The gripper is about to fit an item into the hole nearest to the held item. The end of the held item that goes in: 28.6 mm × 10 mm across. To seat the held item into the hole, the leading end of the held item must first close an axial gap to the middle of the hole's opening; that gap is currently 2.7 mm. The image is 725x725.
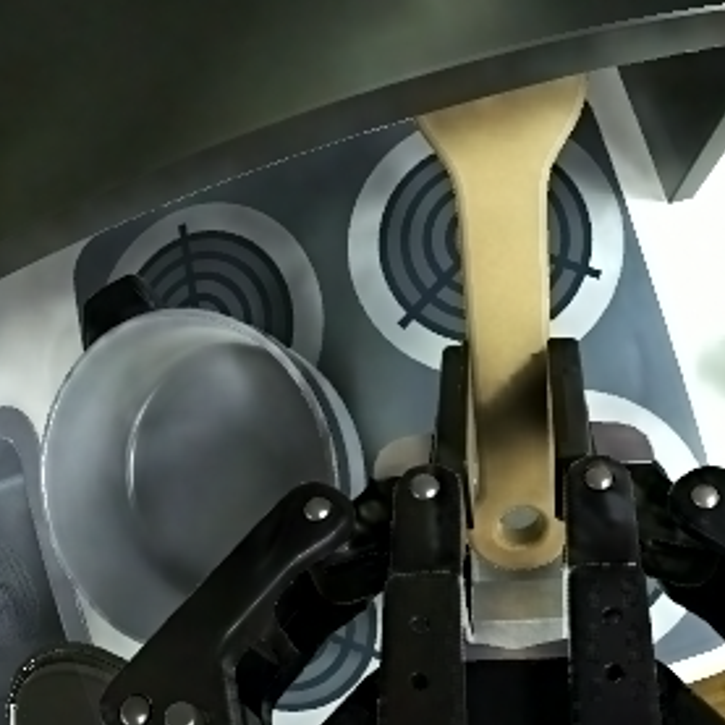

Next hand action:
Twist the item 5° clockwise, as seen from its back end. Shift the item 1.7 mm right and 2.6 mm to the far side. Then slide it straight in.
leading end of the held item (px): (521, 561)
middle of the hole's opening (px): (528, 562)
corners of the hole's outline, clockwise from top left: (468, 548), (586, 543), (591, 576), (466, 582)
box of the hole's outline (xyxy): [466, 543, 591, 582]
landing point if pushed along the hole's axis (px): (522, 569)
